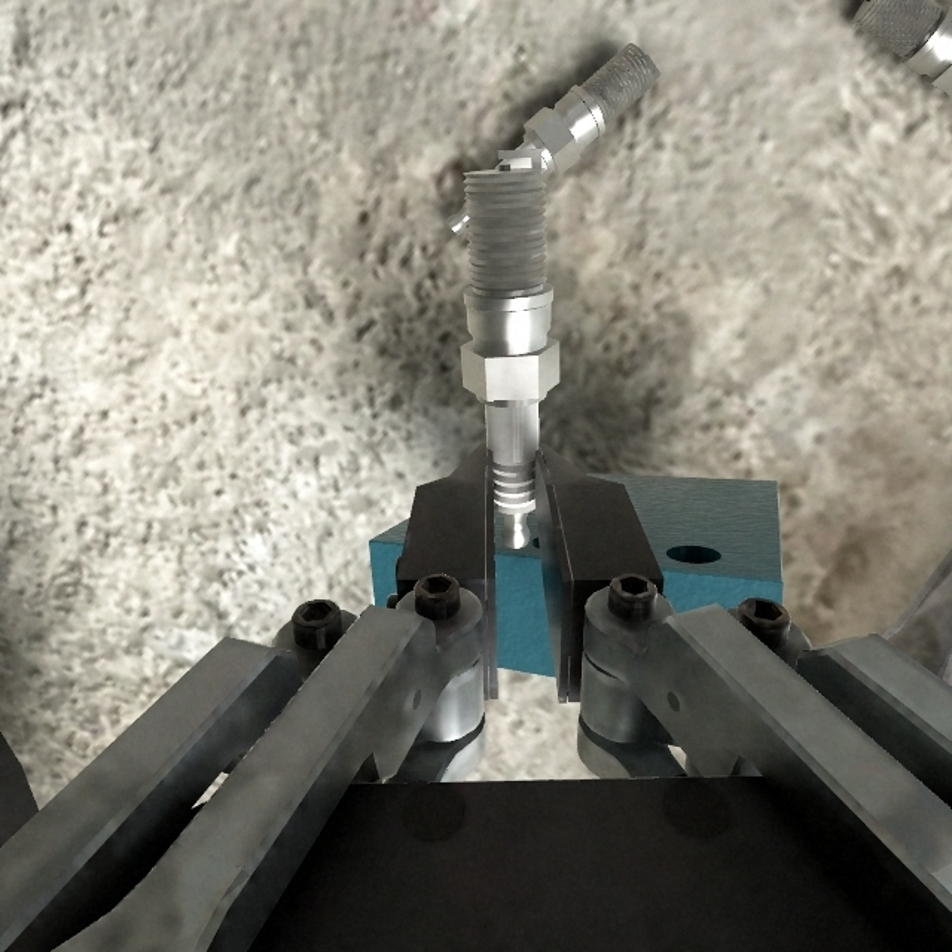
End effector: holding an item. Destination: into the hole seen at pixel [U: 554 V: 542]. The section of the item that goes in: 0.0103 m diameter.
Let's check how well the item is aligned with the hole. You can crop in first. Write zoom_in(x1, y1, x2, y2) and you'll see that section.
zoom_in(410, 380, 680, 650)
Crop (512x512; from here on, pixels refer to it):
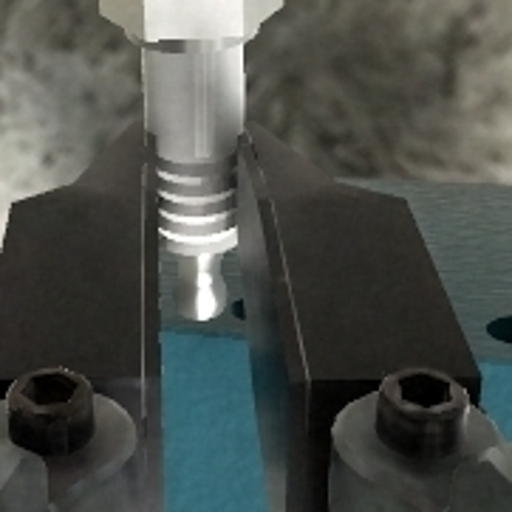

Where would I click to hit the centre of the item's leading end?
(200, 305)

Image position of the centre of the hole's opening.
(274, 308)

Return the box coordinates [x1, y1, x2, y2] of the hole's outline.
[228, 293, 320, 323]

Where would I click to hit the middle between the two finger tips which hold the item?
(193, 139)

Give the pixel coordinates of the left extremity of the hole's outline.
(228, 309)

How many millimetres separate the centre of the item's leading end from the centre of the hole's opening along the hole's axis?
3.2 mm

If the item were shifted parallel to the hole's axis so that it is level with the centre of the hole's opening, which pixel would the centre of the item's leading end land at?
(201, 332)

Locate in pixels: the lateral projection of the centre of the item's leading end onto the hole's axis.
(273, 283)

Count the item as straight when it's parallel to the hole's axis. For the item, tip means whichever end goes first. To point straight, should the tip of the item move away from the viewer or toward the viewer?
toward

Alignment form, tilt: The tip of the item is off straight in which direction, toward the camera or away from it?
The tip is off straight by 15.3° away from the camera.

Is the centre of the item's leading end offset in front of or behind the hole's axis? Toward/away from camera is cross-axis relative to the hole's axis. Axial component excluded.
in front

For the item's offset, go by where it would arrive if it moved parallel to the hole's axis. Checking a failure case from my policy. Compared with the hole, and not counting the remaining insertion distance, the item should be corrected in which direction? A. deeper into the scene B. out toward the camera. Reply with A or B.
A

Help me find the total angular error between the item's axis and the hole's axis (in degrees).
15.4
